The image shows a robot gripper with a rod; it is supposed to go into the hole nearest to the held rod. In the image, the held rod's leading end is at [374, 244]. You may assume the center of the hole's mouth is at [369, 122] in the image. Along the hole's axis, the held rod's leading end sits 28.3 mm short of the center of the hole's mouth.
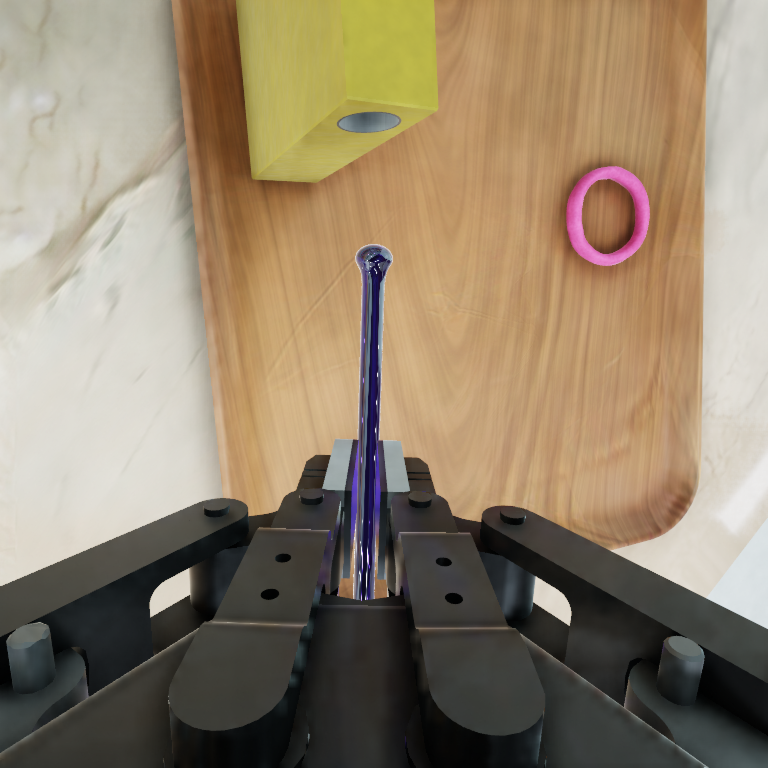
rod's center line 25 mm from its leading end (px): [371, 337]
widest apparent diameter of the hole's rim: 60 px
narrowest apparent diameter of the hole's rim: 19 px
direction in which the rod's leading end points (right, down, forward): [0.03, -0.99, -0.14]
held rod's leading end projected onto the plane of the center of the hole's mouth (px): [367, 133]

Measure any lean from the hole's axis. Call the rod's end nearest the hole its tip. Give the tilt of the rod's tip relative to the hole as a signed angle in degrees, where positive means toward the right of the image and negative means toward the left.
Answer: +5.2°

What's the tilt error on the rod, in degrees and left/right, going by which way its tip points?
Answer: 5.2° right

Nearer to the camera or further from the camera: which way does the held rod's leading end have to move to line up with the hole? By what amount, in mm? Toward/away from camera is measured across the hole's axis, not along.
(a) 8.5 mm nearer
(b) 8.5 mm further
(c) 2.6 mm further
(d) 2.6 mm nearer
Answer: a

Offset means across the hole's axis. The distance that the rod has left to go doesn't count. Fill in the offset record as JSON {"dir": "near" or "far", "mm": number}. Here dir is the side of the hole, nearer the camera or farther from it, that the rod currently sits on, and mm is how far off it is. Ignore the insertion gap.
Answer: {"dir": "far", "mm": 8.5}
